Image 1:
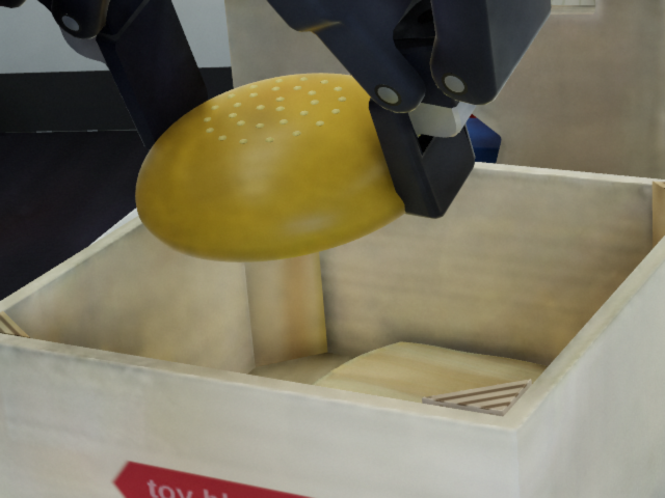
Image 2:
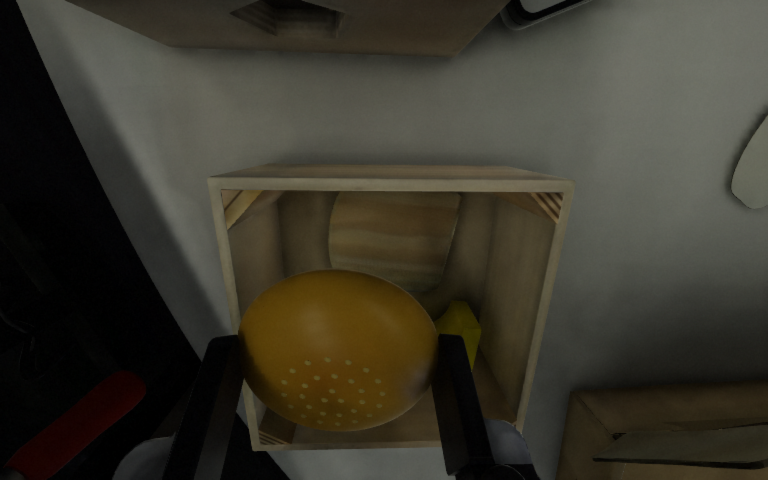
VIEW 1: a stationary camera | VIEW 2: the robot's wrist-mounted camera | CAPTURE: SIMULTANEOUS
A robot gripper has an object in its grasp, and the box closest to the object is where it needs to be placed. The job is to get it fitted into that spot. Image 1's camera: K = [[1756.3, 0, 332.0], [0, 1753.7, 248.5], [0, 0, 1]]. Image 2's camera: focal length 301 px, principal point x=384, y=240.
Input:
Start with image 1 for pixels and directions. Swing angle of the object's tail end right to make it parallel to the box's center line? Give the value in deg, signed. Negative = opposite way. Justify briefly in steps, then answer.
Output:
Leading end at x=291, y=188
20 mm back along its center line: x=274, y=111
If it were straight, that would be at x=284, y=105
The difference has a component of 9.6 px left
At about 4.41 px/mm, that's 9.6 / 4.41 = 2.2 mm
Its tail end leans asin(2.2 / 20) = 6° that way, so its leading end points right
=> 6

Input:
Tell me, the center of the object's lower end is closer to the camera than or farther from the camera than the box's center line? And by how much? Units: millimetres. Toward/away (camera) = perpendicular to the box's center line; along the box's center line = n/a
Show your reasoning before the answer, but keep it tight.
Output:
Image 1: leading end at x=291, y=188, box at x=359, y=255
Image 2: leading end at x=341, y=344, box at x=390, y=335
Let g be the gap along the axis, d the offset away from image 1's camera, and s the offset to the right in image 1
s ≈ -13.9 mm
In image 1 it looks 16.8 mm out along the axis: 0.93 g + 0.38 d + 0.01 s = 16.8
In image 2 it looks 1.4 mm out along the axis: 0.59 g - 0.73 d - 0.34 s = 1.4
Solving: g = 12.3 mm, d = 14.5 mm
=> 14.5 mm farther

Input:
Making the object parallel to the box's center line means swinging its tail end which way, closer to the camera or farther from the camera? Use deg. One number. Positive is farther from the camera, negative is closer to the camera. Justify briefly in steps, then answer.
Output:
If it were straight, the object would be seen about 70° from end-on
It's seen about 63° from end-on
Its tail end leans 70 - 63 = 7° closer to the camera, so its leading end points farther from the camera
=> 7
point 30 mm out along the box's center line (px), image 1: x=348, y=130
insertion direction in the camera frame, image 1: [0.08, 0.92, 0.37]
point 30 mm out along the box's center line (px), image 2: x=395, y=392
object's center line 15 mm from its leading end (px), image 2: x=335, y=379
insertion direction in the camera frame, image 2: [-0.03, -0.32, 0.95]
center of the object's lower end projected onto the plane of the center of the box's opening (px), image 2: x=344, y=324
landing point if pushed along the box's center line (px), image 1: x=296, y=237
